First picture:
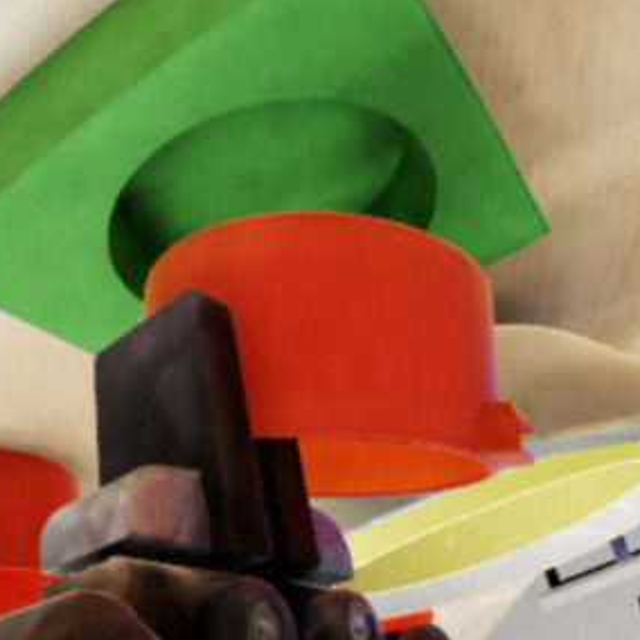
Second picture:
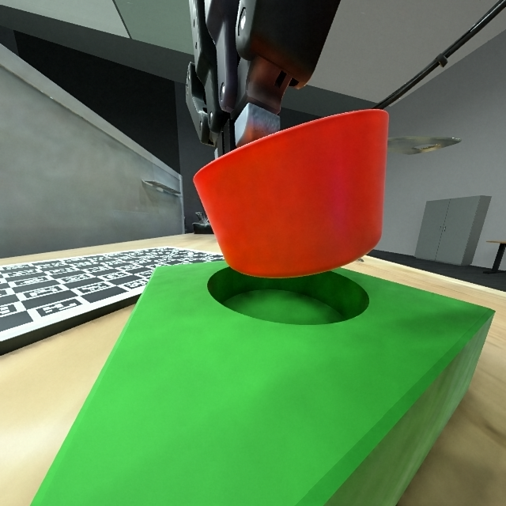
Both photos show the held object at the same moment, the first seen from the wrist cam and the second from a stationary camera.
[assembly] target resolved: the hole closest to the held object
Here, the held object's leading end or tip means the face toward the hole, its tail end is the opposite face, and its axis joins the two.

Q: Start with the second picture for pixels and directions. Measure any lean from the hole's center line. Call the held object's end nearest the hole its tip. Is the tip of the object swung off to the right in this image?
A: Yes.

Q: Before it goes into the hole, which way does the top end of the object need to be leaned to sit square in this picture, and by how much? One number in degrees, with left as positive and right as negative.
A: -12.7°

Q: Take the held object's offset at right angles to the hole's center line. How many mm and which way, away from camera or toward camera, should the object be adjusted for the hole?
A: 2 mm toward the camera.

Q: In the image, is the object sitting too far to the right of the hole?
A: Yes

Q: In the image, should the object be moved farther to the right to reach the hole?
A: No

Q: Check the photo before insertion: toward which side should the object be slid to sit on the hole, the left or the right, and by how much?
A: The left, 4 mm

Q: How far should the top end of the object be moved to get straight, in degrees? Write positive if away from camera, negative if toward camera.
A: +14.1°

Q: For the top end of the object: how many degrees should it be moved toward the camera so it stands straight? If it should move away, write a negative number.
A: -14.1°
